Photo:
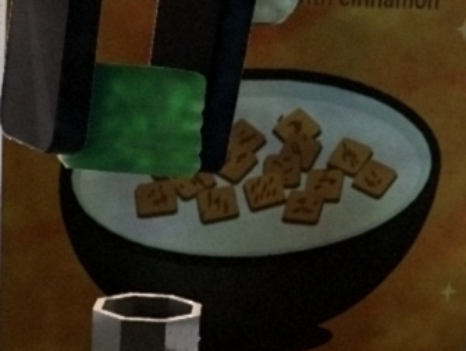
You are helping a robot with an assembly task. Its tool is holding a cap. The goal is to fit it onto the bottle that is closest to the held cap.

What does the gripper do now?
Swing the cap's rear end 2° left and 7° to the near side, pivoting on its leading end. Move the cap 4.4 mm right and 7.7 mm to the near side. Then slide it straight on.
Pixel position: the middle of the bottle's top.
(147, 306)
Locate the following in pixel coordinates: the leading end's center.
(128, 172)
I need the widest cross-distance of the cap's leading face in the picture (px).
140 px
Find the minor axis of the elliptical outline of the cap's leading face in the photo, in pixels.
3 px
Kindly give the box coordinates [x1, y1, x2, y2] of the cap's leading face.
[58, 166, 197, 178]
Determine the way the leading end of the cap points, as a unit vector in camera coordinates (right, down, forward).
[-0.08, 0.97, 0.21]
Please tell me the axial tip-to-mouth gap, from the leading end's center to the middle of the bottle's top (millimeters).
23.0 mm
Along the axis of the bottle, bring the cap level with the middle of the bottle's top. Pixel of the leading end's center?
(124, 295)
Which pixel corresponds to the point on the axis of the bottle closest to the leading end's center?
(152, 179)
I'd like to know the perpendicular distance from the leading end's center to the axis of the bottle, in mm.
8.8 mm
